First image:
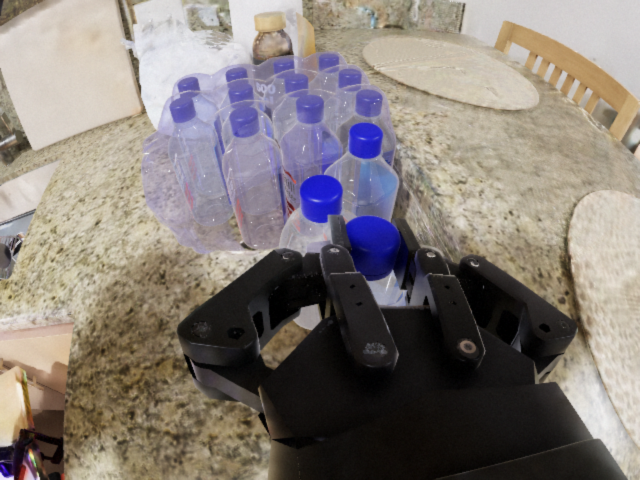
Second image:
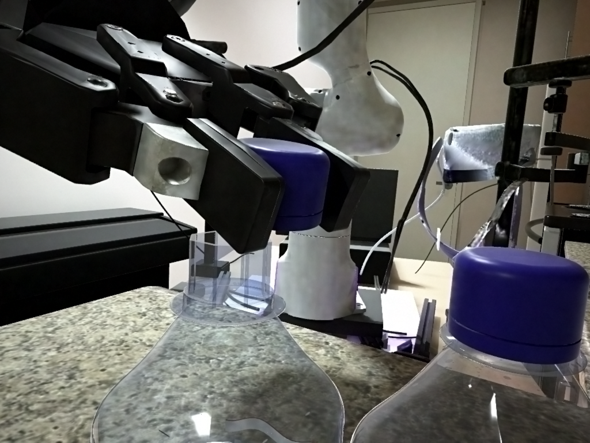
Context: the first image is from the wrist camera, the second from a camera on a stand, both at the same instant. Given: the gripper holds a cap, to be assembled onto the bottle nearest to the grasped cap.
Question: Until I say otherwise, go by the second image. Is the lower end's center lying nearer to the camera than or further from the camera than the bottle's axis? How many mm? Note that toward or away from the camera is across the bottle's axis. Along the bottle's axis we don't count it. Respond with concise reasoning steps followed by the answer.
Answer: The second image: lower end at (271, 214), bottle at (231, 237)
The first image: lower end at (366, 260), bottle at (388, 271)
Let g be the gap along the axis, d the offset away from the second image's camera, and s the offset to the right in the second image
s ≈ 11.3 mm
In the second image it looks 7.1 mm out along the axis: 0.98 g + 0.18 d - 0.01 s = 7.1
In the first image it looks 2.5 mm out along the axis: 0.57 g - 0.78 d + 0.28 s = 2.5
Solving: g = 6.4 mm, d = 5.5 mm
Answer: 5.5 mm further
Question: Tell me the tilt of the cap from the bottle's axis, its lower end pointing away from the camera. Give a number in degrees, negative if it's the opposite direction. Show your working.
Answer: If it were straight, the cap would be seen about 83° from end-on
It's seen about 74° from end-on
Its top leans 83 - 74 = 9° nearer to the camera, so its lower end points further from the camera
Answer: 9
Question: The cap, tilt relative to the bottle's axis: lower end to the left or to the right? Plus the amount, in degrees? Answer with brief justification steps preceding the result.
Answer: Lower end at (271, 214)
20 mm back along its center line: (280, 147)
If it were straight, that would be at (275, 145)
The difference has a component of 5.0 px to the right
At about 3.52 px/mm, that's 5.0 / 3.52 = 1.4 mm
Its top leans asin(1.4 / 20) = 4° that way, so its lower end points to the left
Answer: 4 deg left
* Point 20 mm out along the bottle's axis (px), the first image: (394, 249)
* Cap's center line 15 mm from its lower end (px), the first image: (371, 239)
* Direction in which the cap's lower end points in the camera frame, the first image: [-0.05, 0.74, 0.67]
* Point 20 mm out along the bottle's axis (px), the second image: (233, 166)
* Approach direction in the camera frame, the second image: [-0.06, 0.99, 0.14]
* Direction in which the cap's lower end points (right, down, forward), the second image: [-0.14, 0.95, 0.29]
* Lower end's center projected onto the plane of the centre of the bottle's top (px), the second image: (270, 235)
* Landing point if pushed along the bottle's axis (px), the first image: (365, 267)
